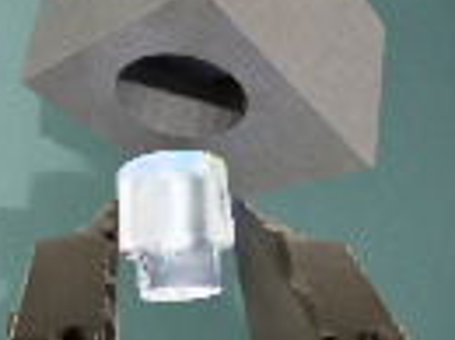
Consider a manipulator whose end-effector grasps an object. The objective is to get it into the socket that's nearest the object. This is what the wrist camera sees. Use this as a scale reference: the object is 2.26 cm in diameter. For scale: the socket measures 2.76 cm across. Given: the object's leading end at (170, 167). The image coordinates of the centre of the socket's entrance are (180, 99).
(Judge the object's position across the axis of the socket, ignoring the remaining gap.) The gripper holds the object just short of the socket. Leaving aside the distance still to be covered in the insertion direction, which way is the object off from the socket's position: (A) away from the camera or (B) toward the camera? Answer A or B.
A

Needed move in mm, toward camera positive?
3.1 mm

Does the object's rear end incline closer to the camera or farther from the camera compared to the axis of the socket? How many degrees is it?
6 deg farther

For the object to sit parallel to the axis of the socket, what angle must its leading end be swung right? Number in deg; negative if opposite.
15

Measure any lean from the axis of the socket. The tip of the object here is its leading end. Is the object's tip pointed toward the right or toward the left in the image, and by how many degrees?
Toward the left, 15°

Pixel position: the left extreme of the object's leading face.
(116, 170)

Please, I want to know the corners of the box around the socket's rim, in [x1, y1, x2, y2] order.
[114, 54, 247, 136]

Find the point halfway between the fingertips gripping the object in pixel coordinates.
(173, 204)

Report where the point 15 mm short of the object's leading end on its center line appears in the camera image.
(176, 238)

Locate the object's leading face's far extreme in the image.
(165, 186)

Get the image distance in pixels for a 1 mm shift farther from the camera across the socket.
2.9

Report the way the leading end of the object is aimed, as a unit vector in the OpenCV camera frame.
[-0.07, -0.98, 0.19]

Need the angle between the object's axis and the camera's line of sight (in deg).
68

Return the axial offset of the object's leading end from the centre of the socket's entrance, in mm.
14.2

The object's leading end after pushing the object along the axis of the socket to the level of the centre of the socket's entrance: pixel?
(181, 108)

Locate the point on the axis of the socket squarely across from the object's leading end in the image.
(168, 159)

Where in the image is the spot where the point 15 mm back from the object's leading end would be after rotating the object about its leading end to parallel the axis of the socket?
(157, 234)
